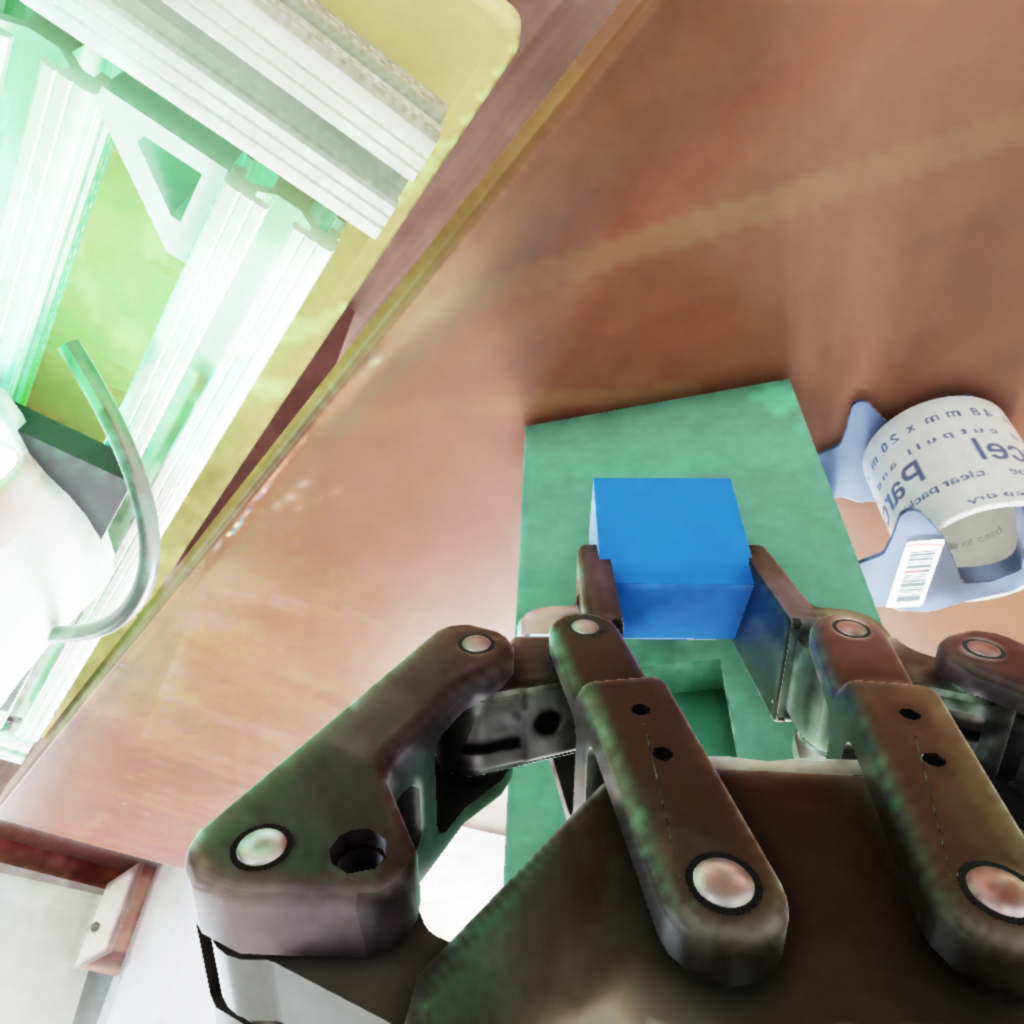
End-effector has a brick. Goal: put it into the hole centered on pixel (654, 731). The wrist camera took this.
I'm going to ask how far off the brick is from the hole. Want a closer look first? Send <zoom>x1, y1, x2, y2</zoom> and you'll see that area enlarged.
<zoom>420, 290, 980, 850</zoom>
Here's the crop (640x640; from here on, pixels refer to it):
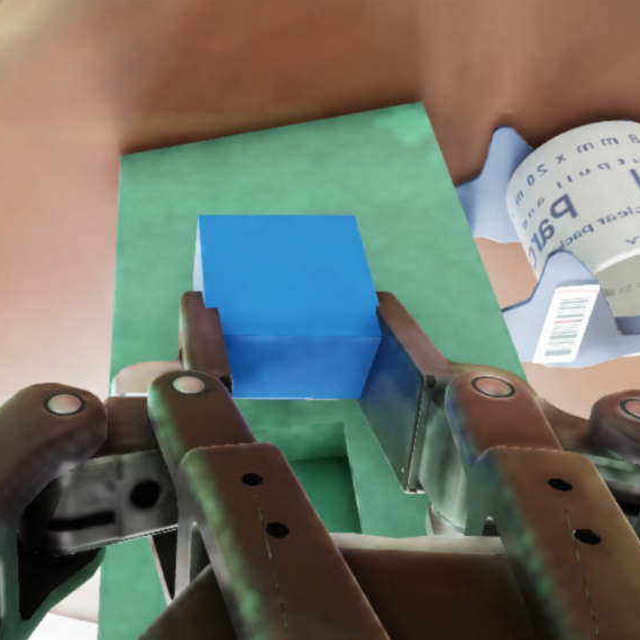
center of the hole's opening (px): [268, 504]
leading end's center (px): [271, 348]
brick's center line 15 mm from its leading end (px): [280, 301]
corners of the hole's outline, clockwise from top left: [180, 438], [344, 421], [374, 585], [184, 597]
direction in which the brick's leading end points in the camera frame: [0.02, 0.71, 0.71]

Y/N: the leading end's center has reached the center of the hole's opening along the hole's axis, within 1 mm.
no
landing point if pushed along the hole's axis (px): [283, 408]

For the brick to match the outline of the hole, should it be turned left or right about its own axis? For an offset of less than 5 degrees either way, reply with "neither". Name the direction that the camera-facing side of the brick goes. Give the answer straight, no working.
neither

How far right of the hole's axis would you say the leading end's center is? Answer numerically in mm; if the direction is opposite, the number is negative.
+8

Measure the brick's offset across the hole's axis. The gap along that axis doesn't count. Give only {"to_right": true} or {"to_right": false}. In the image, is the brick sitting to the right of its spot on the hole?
{"to_right": true}

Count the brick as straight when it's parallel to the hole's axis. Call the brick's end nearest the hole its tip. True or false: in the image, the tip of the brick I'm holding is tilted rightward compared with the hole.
False

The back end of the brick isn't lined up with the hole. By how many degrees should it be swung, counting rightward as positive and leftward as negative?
-13.8°

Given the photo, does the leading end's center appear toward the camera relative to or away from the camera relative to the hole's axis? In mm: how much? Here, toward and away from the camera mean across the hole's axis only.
23 mm away

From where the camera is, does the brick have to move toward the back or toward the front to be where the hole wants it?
front
